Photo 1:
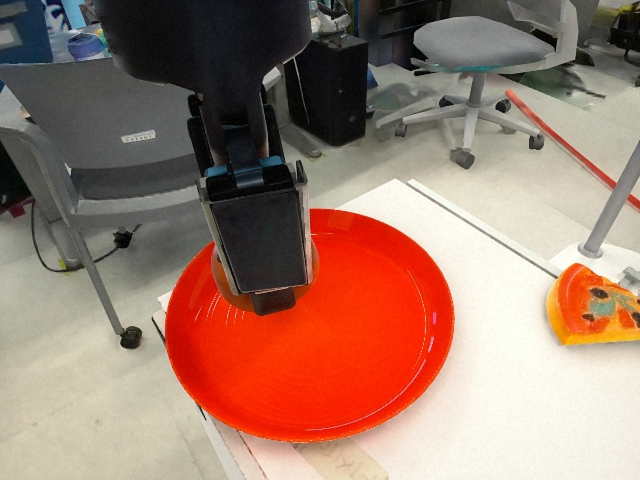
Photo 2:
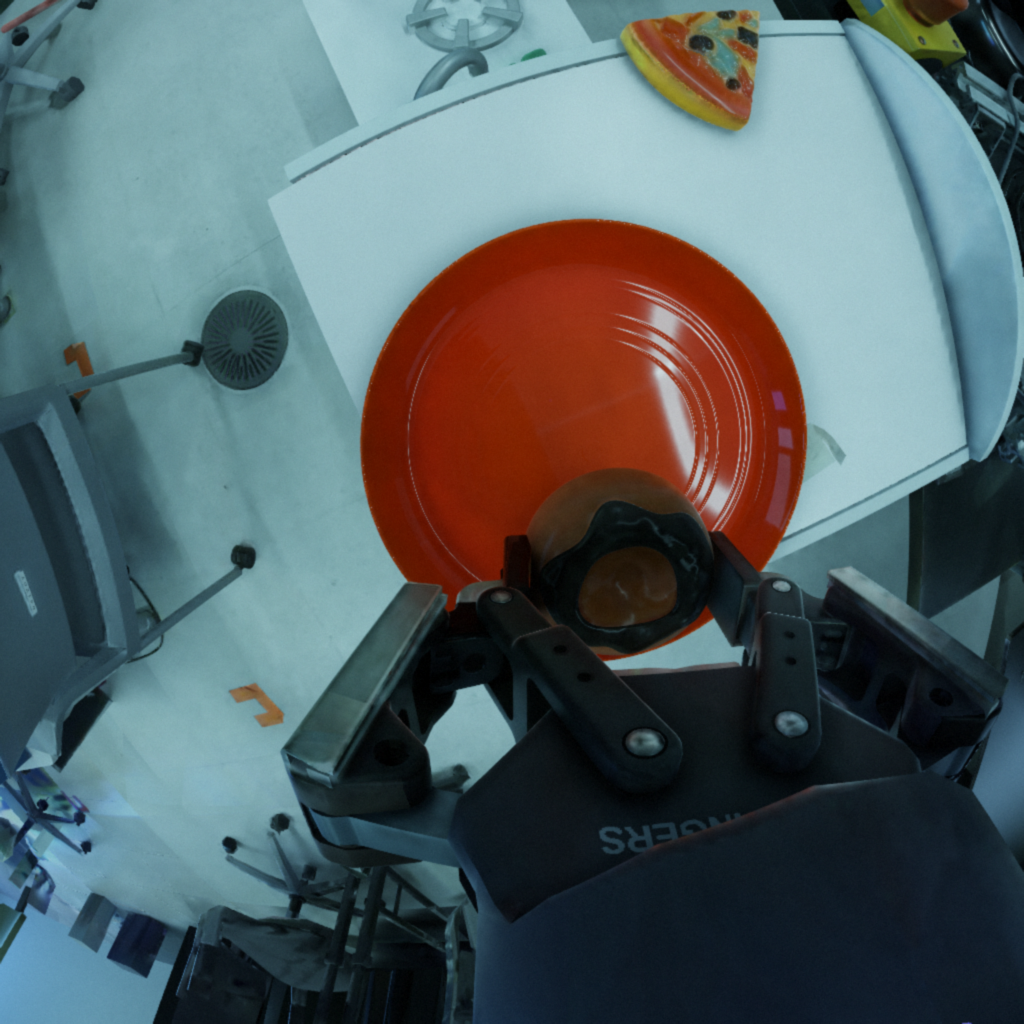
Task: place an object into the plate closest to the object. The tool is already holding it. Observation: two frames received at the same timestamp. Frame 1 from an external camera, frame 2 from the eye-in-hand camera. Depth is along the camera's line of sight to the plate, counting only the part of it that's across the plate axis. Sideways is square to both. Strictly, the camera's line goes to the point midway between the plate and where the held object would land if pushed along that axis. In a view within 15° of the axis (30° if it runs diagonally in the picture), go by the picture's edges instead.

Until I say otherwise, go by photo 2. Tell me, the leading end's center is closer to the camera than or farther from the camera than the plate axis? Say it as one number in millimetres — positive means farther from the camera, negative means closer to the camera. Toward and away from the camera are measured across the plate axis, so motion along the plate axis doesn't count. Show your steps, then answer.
Photo 2: leading end at (612, 551), plate at (601, 459)
Photo 1: leading end at (268, 271), plate at (310, 298)
Let g be the gap along the axis, d the offset away from photo 2's camera, and s the offset to the right in photo 2
s ≈ -12.9 mm
In photo 2 it looks 26.9 mm out along the axis: 0.29 g + 0.95 d + 0.11 s = 26.9
In photo 1 it looks 17.7 mm out along the axis: 0.64 g - 0.51 d - 0.57 s = 17.7
Solving: g = 32.1 mm, d = 20.0 mm
=> +20.0

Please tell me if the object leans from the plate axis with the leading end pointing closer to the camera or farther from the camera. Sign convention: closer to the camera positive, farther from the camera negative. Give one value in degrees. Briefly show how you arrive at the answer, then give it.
If it were straight, the object would be seen about 26° from end-on
It's seen about 31° from end-on
Its tail end leans 31 - 26 = 5° farther from the camera, so its leading end points closer to the camera
=> +5

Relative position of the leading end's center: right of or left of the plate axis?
left
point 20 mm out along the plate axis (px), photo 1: (309, 277)
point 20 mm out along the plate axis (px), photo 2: (611, 473)
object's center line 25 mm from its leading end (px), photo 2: (628, 592)
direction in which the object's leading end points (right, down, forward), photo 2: [-0.02, -0.41, 0.91]
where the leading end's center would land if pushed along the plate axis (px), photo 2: (597, 519)
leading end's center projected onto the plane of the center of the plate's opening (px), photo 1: (274, 305)
